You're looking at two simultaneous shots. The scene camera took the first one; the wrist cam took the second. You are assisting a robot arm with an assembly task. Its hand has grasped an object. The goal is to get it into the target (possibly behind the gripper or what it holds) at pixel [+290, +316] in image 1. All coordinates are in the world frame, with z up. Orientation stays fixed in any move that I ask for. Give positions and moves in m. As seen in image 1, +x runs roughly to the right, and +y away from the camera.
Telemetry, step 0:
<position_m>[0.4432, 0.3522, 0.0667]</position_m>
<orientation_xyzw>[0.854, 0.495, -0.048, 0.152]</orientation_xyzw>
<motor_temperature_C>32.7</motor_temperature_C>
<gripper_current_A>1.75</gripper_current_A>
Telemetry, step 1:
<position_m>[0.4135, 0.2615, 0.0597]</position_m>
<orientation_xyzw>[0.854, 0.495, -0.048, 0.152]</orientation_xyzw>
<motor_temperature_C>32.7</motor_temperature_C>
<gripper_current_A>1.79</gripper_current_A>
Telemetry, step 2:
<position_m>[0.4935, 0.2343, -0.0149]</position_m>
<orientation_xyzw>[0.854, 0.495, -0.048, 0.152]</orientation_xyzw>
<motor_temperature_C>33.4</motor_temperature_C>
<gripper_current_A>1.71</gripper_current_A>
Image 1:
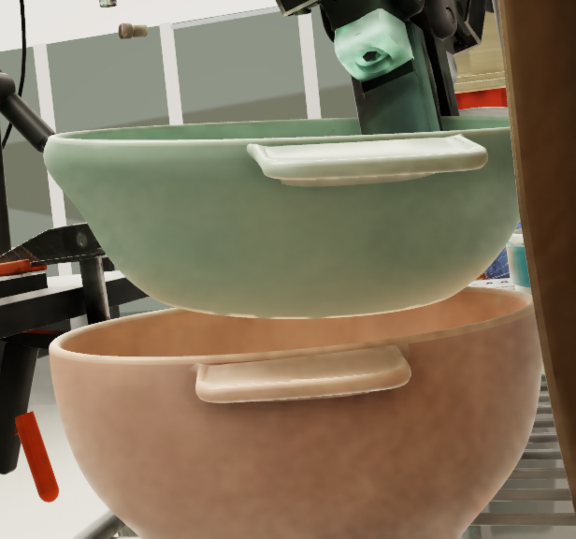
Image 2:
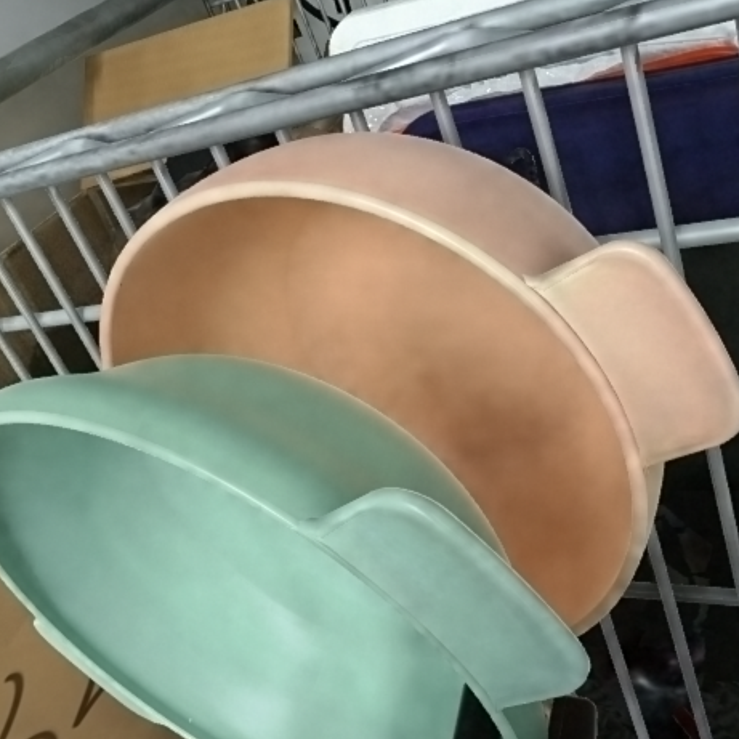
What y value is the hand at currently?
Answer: 0.2343 m
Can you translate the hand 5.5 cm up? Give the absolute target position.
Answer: [0.4935, 0.2343, 0.0401]
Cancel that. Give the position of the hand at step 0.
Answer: [0.4432, 0.3522, 0.0667]
